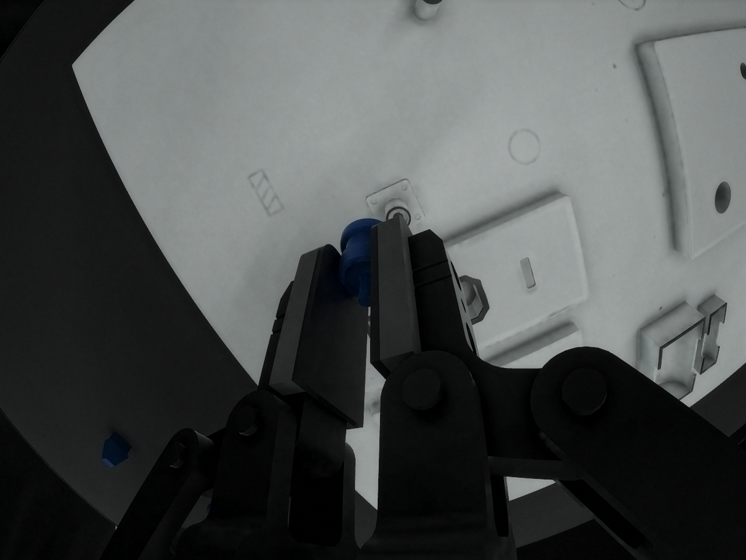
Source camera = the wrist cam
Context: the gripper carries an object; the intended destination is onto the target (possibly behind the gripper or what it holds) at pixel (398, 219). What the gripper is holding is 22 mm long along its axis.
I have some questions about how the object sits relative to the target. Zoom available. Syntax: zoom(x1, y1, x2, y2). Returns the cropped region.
zoom(320, 210, 470, 360)
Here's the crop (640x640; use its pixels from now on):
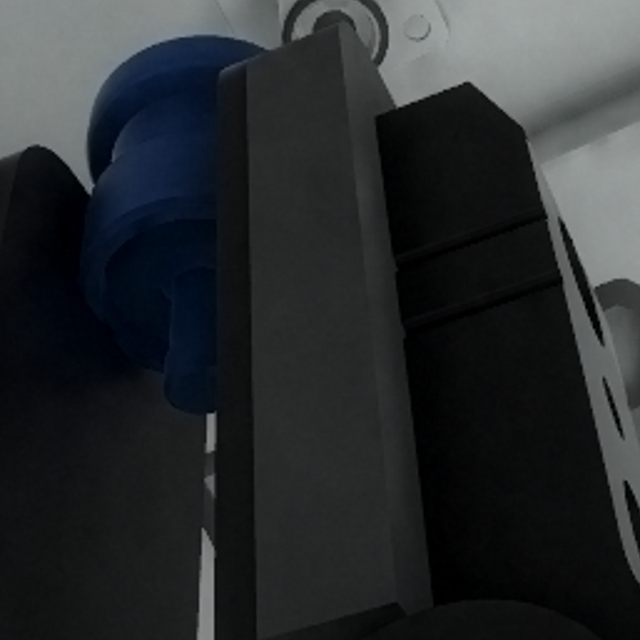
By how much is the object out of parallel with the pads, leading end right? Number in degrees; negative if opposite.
0.0
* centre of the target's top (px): (336, 38)
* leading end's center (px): (208, 130)
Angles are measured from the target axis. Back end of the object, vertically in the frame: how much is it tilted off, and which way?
18.2°, down
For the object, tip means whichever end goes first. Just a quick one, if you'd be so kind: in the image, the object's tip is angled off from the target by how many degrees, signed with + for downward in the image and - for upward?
-18.2°
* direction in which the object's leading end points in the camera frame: [0.02, -0.68, 0.74]
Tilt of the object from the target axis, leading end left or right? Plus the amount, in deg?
right, 0.9°
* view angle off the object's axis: 36.1°
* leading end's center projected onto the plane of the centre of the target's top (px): (213, 28)
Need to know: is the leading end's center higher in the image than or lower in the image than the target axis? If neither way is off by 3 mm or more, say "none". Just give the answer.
none
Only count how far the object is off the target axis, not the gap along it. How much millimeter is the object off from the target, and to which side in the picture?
9.5 mm to the left
